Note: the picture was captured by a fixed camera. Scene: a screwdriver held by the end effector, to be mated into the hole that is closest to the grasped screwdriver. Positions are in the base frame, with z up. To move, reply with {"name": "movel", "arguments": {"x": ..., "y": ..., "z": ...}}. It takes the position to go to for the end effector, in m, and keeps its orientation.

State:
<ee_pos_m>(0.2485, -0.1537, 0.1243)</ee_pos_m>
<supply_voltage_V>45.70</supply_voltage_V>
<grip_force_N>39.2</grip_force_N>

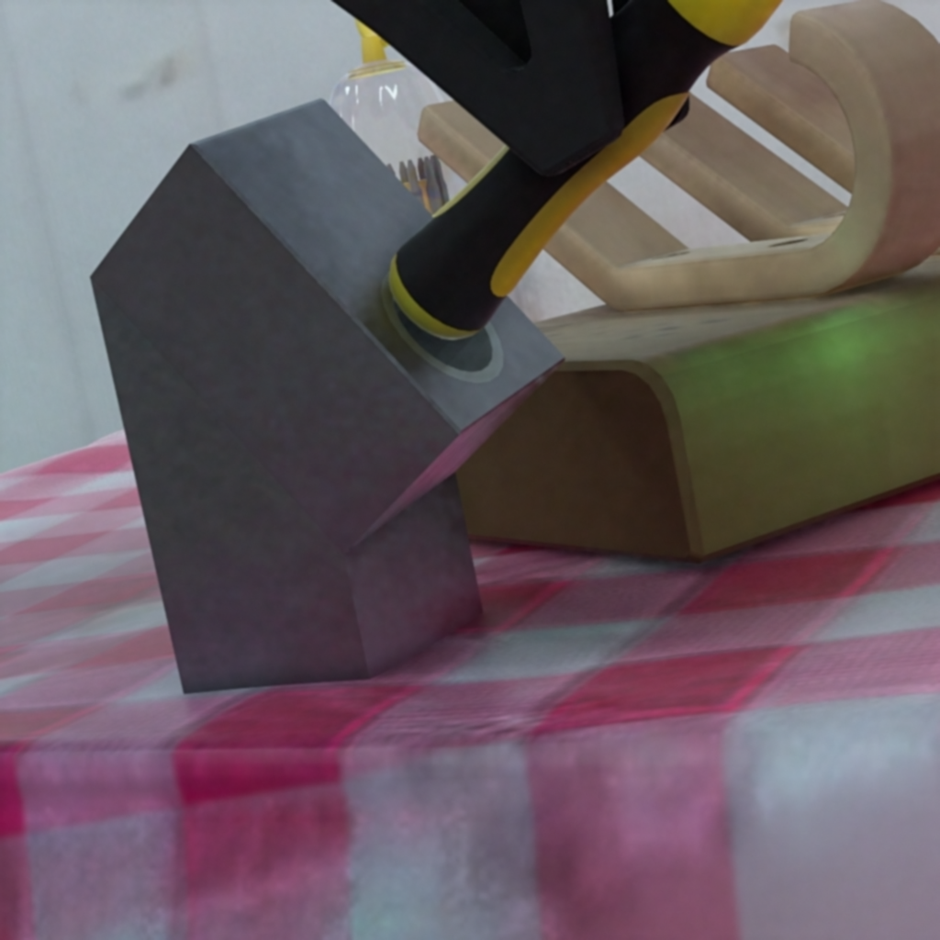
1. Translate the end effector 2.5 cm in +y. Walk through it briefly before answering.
Now at (0.2485, -0.1537, 0.1243)
Move by (0.0000, 0.0250, 0.0000)
x: 0.2485 + 0.0000 = 0.2485
y: -0.1537 + 0.0250 = -0.1287
z: 0.1243 + 0.0000 = 0.1243
Answer: {"name": "movel", "arguments": {"x": 0.2485, "y": -0.1287, "z": 0.1243}}
